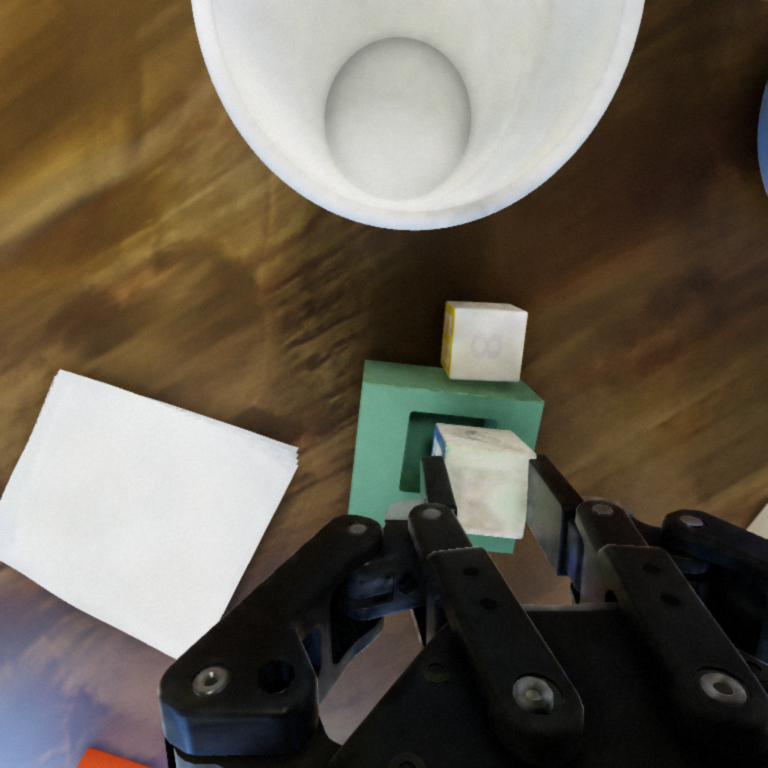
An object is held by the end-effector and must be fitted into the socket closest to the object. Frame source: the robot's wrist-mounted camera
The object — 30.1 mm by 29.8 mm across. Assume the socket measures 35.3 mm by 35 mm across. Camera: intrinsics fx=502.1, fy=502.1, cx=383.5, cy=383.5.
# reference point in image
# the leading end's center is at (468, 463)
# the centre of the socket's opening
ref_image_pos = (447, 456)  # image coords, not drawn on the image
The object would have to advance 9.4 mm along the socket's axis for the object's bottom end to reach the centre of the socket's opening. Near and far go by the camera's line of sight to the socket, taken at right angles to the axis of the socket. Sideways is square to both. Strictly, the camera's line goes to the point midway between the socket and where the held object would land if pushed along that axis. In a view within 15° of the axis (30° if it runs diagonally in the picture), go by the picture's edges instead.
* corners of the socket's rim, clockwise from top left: (409, 410), (497, 420), (483, 499), (398, 491)
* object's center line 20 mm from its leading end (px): (478, 481)
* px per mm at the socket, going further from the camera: 2.3
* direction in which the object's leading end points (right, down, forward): [0.00, -0.15, 0.99]
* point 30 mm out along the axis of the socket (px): (458, 491)
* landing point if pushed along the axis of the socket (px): (464, 453)
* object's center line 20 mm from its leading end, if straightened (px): (478, 487)
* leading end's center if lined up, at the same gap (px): (450, 466)
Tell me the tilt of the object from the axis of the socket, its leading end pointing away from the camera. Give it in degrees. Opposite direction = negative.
6.5
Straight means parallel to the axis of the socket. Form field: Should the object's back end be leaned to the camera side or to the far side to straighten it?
The back end should be leaned 6.5° to the far side.
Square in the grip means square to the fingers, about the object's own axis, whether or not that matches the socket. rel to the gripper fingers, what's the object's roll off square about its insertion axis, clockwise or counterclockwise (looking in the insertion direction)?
clockwise
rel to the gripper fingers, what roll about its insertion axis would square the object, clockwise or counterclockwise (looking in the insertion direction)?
counterclockwise
